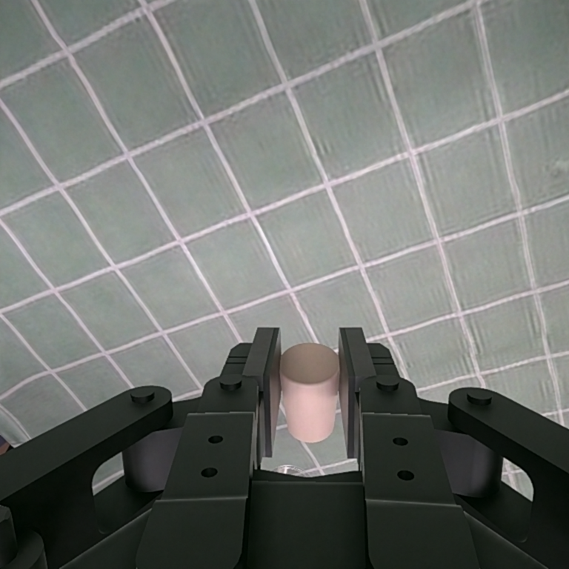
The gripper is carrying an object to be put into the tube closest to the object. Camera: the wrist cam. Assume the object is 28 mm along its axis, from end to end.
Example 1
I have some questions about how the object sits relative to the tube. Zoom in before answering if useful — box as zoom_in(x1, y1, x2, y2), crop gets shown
zoom_in(150, 329, 390, 569)
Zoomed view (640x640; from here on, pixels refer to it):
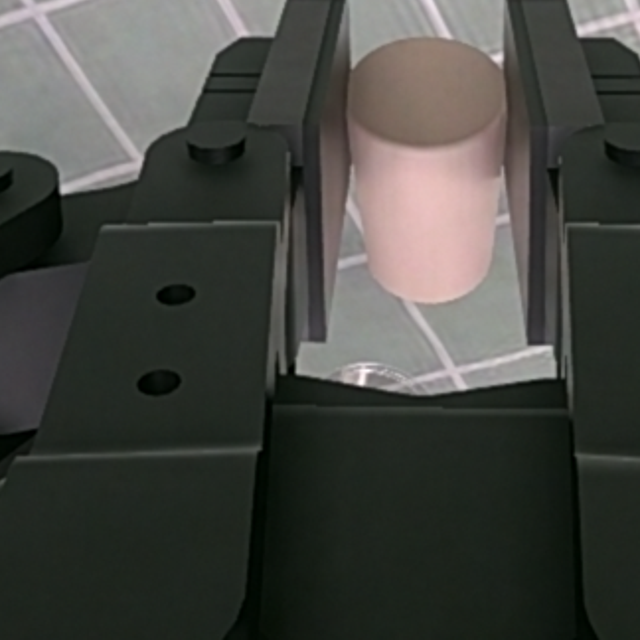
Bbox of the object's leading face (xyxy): [366, 207, 492, 306]
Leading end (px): (428, 255)
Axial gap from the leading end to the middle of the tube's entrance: 31.2 mm
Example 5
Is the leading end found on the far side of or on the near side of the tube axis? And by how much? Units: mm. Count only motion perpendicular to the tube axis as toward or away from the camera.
Far side, 3.3 mm
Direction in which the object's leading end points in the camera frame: [0.04, 0.82, 0.57]
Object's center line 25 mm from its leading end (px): (426, 107)
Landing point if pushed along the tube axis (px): (387, 406)
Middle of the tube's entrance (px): (375, 424)
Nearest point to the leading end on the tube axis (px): (416, 272)
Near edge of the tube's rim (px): (359, 480)
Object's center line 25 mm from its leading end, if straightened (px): (469, 109)
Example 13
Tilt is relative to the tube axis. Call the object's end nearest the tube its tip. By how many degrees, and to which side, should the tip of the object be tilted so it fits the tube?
11° to the left
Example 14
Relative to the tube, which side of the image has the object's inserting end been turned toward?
Right
